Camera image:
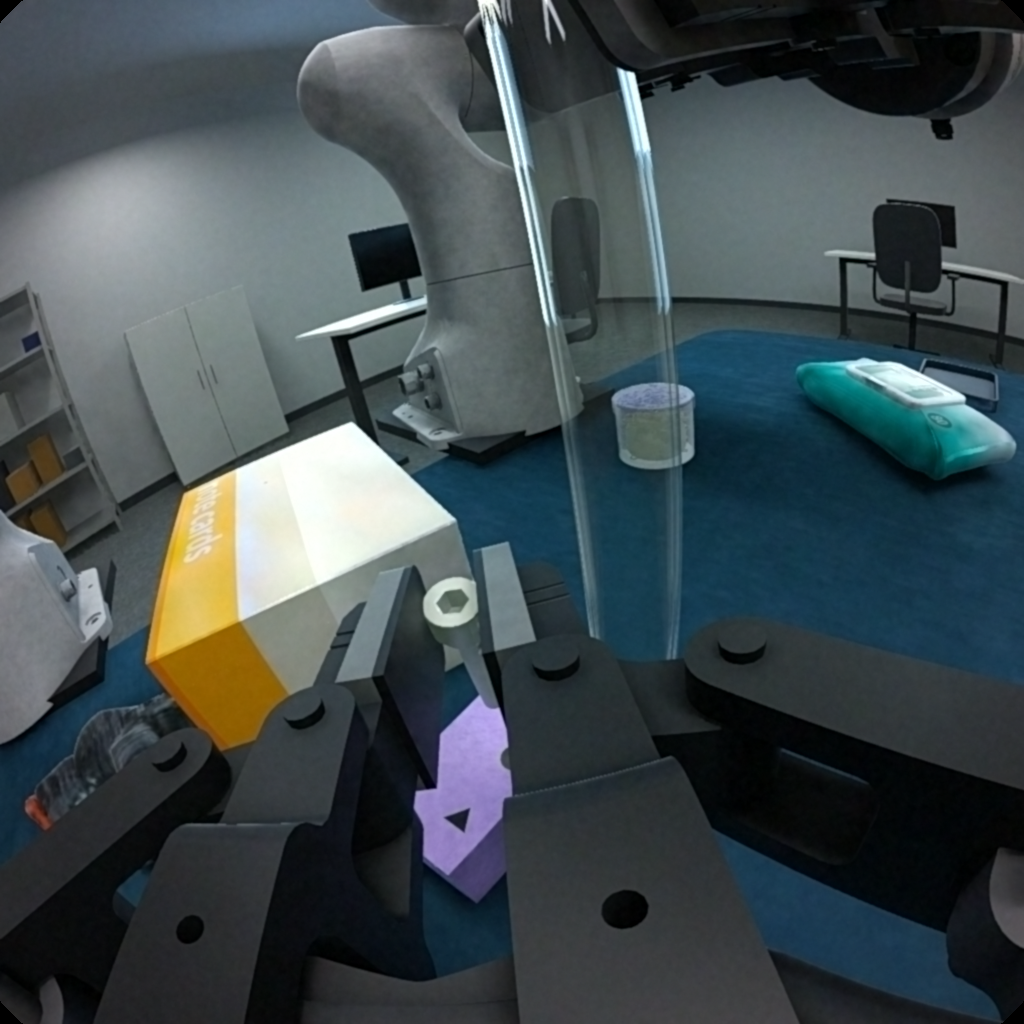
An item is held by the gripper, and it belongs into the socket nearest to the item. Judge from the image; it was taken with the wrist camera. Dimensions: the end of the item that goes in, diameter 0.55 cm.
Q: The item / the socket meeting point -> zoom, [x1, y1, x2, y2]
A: [380, 570, 600, 790]
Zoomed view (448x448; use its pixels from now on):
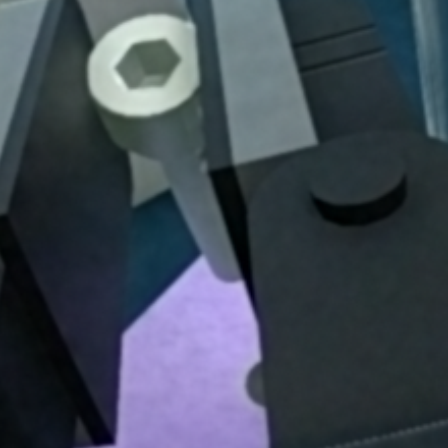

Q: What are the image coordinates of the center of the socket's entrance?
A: (277, 381)

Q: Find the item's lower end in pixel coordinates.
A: (233, 264)

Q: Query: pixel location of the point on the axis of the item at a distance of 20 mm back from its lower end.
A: (198, 184)

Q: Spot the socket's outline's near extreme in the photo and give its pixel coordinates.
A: (286, 406)

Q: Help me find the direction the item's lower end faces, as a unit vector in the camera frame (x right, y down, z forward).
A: [0.16, 0.73, 0.66]

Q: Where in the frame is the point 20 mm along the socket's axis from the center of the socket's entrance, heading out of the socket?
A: (250, 307)

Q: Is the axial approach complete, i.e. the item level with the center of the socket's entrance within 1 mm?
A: No

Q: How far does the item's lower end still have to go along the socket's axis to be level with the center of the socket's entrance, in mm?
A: 32.3 mm

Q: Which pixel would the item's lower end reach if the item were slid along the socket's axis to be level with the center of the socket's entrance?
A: (279, 392)

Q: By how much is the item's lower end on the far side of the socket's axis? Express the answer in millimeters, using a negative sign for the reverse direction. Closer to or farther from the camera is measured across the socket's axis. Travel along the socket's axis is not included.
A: -2.1

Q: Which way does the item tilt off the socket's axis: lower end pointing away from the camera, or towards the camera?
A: Away

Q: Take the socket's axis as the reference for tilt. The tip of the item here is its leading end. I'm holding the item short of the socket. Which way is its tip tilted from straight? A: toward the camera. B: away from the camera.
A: B
